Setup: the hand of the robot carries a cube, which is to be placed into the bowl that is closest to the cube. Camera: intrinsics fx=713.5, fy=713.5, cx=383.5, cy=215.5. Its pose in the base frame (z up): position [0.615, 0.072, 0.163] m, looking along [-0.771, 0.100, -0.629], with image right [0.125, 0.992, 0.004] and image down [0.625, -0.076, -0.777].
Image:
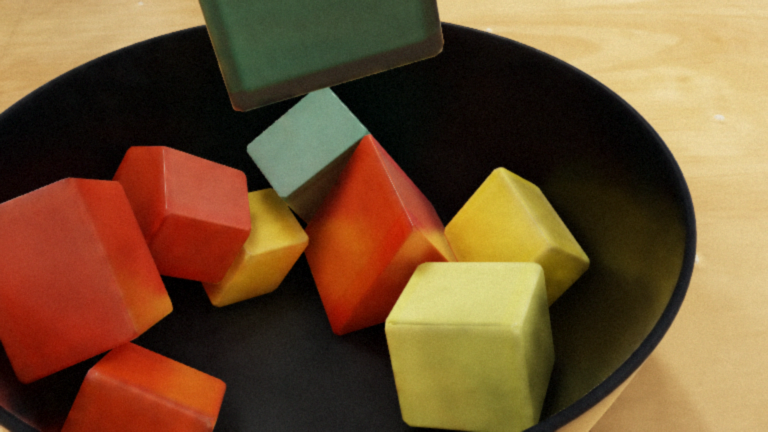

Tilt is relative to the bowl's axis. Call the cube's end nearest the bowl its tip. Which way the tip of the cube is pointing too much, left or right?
It points too much to the right.
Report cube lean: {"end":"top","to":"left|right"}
{"end":"top","to":"left"}
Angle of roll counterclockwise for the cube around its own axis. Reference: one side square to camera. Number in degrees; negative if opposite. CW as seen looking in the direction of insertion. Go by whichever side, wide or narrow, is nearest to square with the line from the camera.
+7.1
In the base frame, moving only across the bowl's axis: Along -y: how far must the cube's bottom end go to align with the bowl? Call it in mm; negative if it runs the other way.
+3.8
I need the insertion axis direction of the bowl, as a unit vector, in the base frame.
[0.00, 0.00, -1.00]
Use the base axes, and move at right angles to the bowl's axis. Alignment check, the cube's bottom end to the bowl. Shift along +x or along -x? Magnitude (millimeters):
11.4 mm -x
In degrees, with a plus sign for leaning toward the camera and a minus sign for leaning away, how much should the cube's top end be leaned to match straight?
+8.3°
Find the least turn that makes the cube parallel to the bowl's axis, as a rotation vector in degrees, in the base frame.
[-11, 8, 0]
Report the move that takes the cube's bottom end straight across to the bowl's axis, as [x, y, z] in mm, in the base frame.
[-11.4, -3.8, 0.0]
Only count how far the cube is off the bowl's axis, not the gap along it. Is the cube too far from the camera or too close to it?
Too close to the camera, by 11.2 mm.
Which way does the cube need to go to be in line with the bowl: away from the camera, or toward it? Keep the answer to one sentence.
It needs to go away from the camera.
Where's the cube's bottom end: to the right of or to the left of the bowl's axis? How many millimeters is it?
4.1 mm right
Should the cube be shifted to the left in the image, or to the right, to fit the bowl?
It should be shifted to the left.
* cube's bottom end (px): (329, 63)
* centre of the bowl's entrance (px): (315, 157)
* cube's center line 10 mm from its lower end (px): (317, 13)
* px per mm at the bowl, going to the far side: 2.4
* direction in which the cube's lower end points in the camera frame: [0.20, 0.83, 0.52]
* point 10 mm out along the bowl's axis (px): (313, 121)
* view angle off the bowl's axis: 55.8 degrees
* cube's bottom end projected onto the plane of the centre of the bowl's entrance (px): (335, 184)
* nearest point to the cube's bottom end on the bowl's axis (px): (307, 39)
